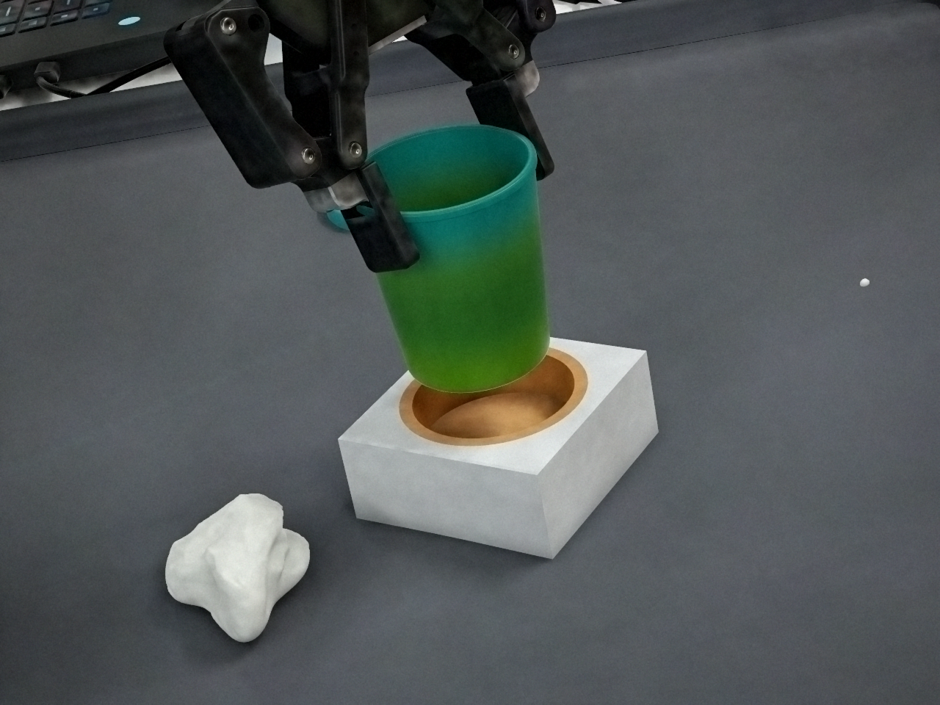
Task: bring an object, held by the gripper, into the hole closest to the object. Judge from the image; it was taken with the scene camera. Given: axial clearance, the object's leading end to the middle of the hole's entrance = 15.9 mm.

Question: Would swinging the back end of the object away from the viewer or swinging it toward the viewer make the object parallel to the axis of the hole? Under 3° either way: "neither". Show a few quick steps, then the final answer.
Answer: If it were straight, the object would be seen about 60° from end-on
It's seen about 59° from end-on
Its back end leans 60 - 59 = 1° toward the viewer, so its bottom points away from the viewer
Answer: neither
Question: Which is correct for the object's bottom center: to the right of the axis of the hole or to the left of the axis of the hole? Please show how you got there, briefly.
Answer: Bottom at (479, 355), hole at (493, 393)
Gap along the axis ≈ 15.9 mm
Pushed straight in, it lands at (486, 393)
Its miss has a component of 6.4 px to the left
Scale that way ≈ 2.76 px/mm
Offset = 6.4 / 2.76 = 2.3 mm
Answer: left
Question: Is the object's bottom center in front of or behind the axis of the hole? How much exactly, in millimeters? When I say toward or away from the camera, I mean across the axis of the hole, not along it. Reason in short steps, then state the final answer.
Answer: Bottom at (479, 355), hole at (493, 393)
Gap along the axis ≈ 15.9 mm
Pushed straight in, it lands at (486, 393)
Its miss has a component of 1.1 px away from the viewer
Scale that way ≈ 1.4 px/mm
Offset = 1.1 / 1.4 = 0.8 mm
Answer: 0.8 mm behind
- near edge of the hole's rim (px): (501, 435)
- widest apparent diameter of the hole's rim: 164 px
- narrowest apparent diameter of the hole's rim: 83 px
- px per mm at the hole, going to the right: 2.8
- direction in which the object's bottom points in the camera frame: [0.18, 0.84, 0.51]
